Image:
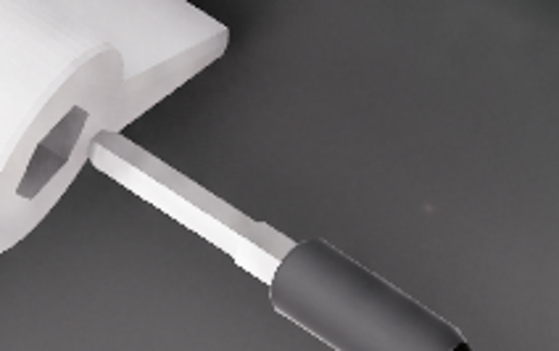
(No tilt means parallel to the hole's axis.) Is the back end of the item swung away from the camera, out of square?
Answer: No
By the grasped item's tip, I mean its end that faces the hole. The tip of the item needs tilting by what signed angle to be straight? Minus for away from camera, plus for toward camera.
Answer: +14°
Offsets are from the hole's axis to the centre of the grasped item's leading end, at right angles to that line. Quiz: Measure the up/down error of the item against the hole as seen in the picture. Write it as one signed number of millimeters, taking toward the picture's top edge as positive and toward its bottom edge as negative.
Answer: +2.7 mm
